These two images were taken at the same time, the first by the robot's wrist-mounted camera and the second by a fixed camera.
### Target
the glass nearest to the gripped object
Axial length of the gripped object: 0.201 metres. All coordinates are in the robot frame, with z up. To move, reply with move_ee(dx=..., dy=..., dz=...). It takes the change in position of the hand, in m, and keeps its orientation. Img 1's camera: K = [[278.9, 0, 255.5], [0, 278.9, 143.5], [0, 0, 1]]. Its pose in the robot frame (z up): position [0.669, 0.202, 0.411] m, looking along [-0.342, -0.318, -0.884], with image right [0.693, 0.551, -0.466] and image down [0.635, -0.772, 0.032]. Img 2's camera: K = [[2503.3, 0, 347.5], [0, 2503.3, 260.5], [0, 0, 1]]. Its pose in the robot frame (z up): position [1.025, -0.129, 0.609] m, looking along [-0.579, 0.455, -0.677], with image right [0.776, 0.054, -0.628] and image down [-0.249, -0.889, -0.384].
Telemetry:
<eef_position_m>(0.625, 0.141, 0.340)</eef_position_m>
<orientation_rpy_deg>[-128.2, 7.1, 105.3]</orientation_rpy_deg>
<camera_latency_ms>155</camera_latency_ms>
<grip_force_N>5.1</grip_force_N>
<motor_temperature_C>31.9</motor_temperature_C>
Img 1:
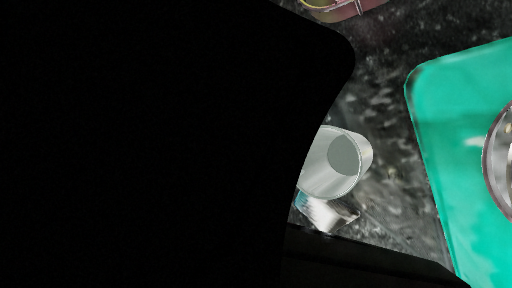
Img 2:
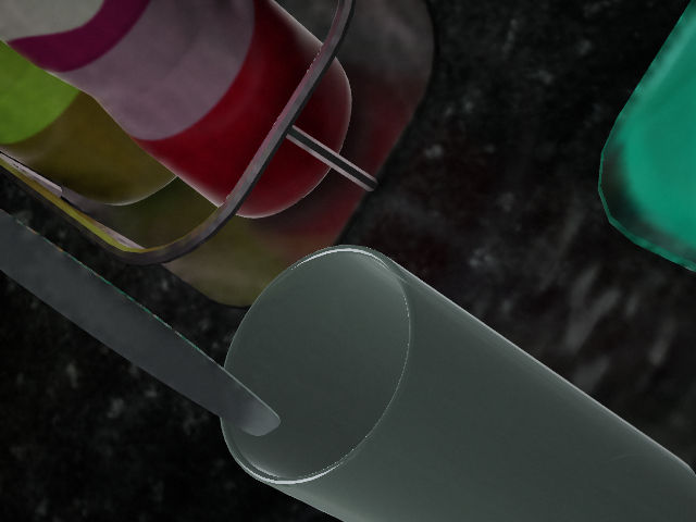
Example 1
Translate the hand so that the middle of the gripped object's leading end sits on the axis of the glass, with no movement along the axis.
move_ee(dx=0.010, dy=0.018, dz=0.000)
